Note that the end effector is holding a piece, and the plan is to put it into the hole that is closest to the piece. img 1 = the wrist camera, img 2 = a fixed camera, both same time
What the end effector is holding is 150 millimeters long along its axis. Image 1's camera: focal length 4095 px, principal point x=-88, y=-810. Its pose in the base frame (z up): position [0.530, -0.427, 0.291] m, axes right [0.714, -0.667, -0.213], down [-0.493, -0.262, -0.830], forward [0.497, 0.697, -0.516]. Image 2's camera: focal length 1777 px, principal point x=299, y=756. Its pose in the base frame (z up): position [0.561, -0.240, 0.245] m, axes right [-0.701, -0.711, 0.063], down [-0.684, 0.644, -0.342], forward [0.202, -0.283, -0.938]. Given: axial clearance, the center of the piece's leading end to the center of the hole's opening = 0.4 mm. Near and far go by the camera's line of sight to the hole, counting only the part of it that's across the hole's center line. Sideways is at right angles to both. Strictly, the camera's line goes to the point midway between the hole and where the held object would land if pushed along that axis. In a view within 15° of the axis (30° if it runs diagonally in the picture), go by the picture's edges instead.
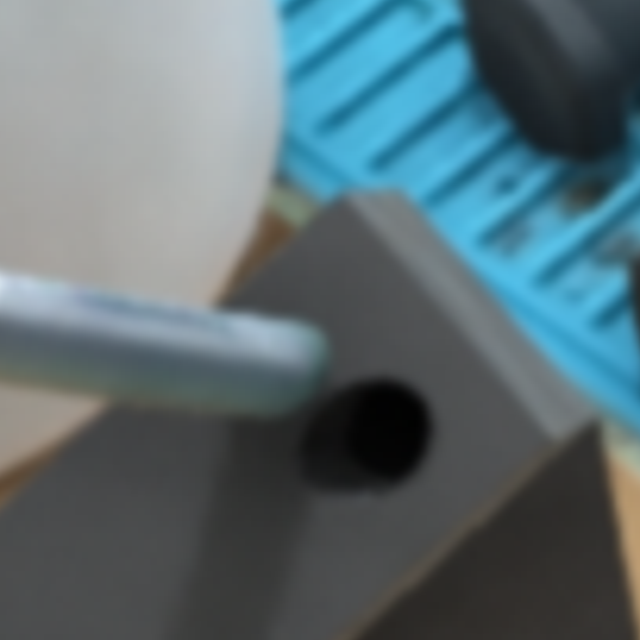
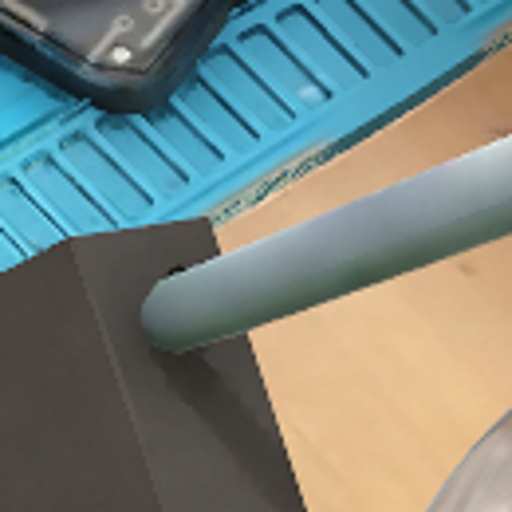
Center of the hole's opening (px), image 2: x=189, y=310
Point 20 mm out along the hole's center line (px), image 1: x=302, y=465

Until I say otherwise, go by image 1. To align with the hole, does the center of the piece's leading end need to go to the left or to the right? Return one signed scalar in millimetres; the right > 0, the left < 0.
3.8

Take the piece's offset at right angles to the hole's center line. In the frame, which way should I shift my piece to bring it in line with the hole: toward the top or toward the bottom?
bottom

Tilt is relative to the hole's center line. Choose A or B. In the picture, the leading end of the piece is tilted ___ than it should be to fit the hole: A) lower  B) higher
A
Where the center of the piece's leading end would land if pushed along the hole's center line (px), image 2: x=152, y=324
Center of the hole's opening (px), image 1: x=364, y=440
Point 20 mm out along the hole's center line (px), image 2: x=359, y=232
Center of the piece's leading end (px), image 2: x=155, y=323
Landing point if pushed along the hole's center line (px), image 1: x=295, y=372
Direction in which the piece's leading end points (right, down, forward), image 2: [-0.63, 0.04, 0.78]
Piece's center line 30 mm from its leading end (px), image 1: x=99, y=338
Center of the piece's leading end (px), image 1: x=294, y=372
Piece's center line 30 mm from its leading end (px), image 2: x=387, y=227

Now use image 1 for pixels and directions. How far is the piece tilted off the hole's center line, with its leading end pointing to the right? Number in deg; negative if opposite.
9

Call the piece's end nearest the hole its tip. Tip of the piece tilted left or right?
Right

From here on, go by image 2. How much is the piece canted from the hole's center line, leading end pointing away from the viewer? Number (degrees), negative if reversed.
10
